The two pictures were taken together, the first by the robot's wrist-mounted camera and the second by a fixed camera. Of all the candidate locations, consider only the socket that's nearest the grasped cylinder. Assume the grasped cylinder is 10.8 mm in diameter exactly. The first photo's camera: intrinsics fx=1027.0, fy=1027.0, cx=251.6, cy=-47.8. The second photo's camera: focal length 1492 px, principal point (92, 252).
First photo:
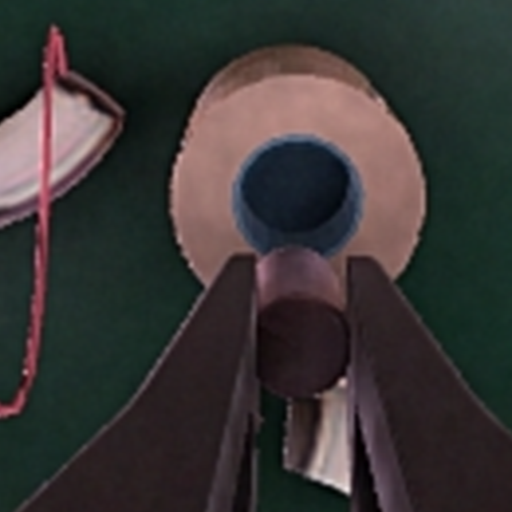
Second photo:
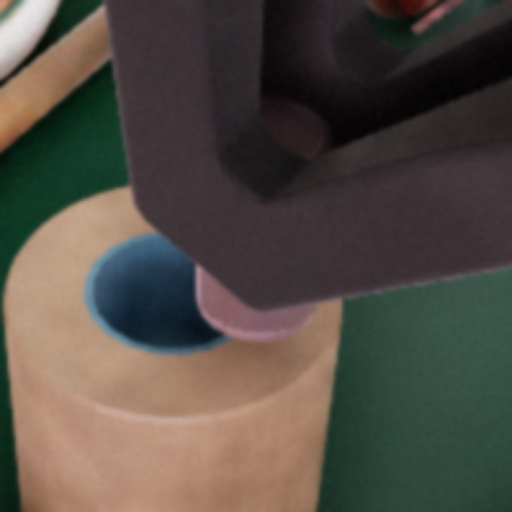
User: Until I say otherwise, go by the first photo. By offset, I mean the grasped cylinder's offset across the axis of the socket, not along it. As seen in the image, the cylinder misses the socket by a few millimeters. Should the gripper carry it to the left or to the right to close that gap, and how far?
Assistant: To the right, 1.9 mm
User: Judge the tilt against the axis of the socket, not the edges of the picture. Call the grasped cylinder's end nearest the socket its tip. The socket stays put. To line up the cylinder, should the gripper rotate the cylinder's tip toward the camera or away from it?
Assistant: Rotate the tip 2° toward the camera.
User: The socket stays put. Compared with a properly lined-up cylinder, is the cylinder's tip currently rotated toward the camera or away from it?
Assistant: The tip is rotated 2° away from the camera.
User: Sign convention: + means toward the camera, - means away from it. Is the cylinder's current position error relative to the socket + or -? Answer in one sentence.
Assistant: The error is -.
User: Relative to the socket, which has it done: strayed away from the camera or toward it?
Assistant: away
